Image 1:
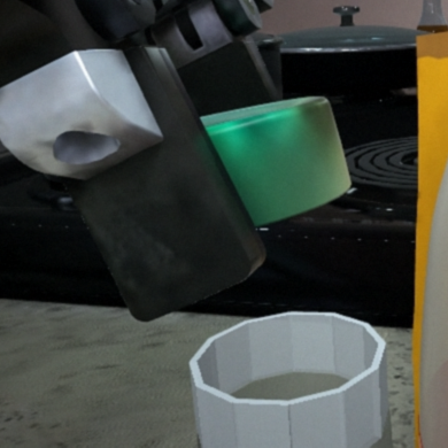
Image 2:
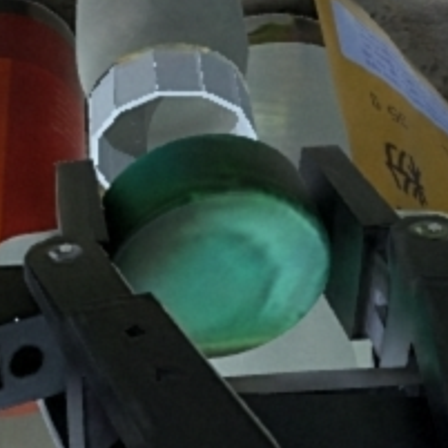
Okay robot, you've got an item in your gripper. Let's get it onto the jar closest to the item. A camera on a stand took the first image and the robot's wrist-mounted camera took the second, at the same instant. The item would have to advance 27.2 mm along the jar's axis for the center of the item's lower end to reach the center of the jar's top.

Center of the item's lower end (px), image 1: (240, 211)
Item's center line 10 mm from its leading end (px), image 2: (208, 257)
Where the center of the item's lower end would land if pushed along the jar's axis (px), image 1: (252, 345)
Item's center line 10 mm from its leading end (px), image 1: (227, 159)
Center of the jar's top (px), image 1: (289, 352)
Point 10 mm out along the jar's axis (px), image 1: (285, 303)
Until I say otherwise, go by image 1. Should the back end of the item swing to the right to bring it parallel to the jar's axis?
Yes
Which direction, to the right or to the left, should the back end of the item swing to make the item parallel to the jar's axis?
Right
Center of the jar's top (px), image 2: (172, 153)
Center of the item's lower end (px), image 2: (199, 223)
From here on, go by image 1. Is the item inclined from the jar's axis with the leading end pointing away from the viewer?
No
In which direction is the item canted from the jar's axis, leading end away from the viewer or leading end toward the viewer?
Toward
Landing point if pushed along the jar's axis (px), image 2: (186, 126)
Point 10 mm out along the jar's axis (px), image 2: (176, 187)
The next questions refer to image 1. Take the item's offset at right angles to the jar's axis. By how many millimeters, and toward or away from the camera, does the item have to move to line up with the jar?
5 mm toward the camera.
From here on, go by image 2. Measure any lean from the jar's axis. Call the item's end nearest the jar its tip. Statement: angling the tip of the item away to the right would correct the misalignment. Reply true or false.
true
